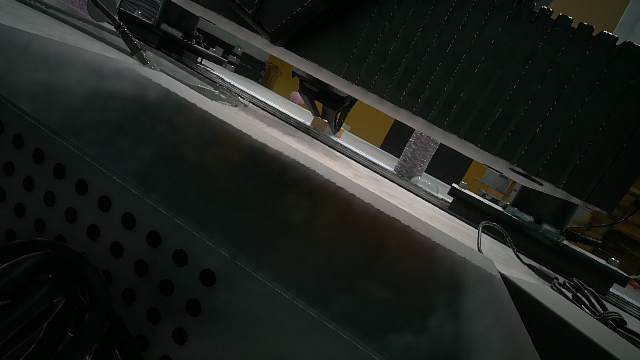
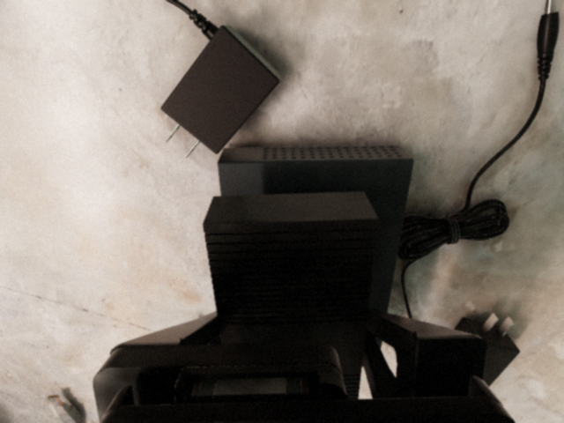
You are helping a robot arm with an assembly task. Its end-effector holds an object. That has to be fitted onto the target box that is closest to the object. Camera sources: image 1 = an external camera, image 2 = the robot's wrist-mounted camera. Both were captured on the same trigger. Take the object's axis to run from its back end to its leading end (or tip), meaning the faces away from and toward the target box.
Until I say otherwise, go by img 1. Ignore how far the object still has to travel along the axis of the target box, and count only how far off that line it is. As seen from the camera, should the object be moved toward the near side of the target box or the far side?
near

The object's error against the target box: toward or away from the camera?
Away

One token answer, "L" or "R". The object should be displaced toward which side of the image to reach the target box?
L
